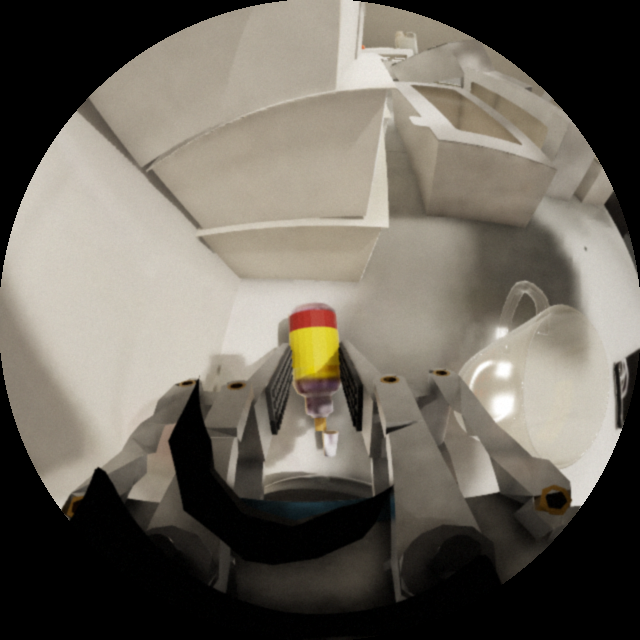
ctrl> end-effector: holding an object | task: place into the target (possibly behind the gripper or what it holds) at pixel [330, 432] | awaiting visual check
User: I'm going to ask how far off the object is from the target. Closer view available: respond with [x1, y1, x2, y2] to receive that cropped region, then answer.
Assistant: [260, 360, 360, 460]
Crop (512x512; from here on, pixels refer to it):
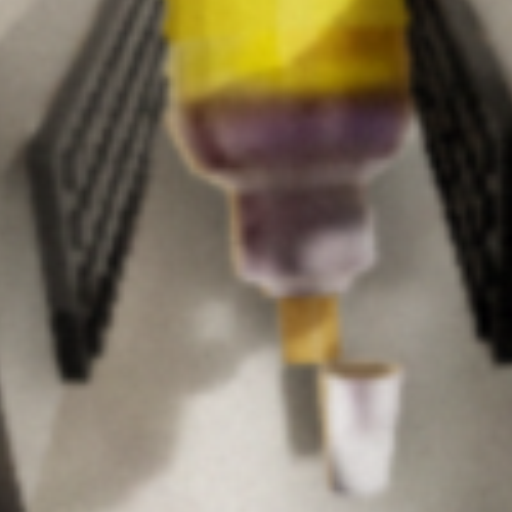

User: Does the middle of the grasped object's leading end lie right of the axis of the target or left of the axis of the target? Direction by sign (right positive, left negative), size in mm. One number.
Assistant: -5.9

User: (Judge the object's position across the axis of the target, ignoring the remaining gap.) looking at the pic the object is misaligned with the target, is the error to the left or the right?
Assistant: to the left

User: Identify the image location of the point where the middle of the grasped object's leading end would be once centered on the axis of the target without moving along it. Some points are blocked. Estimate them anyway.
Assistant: (360, 351)

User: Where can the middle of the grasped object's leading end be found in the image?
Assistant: (312, 357)

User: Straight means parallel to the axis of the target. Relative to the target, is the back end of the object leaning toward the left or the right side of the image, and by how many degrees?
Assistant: Toward the left side, 5.3 degrees

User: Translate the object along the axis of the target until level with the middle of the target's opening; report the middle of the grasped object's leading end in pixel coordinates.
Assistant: (312, 376)

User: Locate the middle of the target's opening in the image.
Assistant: (359, 369)

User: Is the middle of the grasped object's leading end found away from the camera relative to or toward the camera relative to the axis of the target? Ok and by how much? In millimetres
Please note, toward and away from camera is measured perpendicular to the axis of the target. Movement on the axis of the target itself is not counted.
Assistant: Unclear from this view: somewhere between 13.0 mm toward and 1.0 mm toward. I'd look again from closer, or from another side.

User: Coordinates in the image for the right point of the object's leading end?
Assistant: (342, 355)

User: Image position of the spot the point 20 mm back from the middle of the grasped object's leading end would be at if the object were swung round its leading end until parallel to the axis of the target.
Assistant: (314, 203)

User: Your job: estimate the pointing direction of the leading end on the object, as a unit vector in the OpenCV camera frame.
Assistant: [0.08, 0.95, -0.29]

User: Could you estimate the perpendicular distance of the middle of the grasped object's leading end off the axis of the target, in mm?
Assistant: 6.9
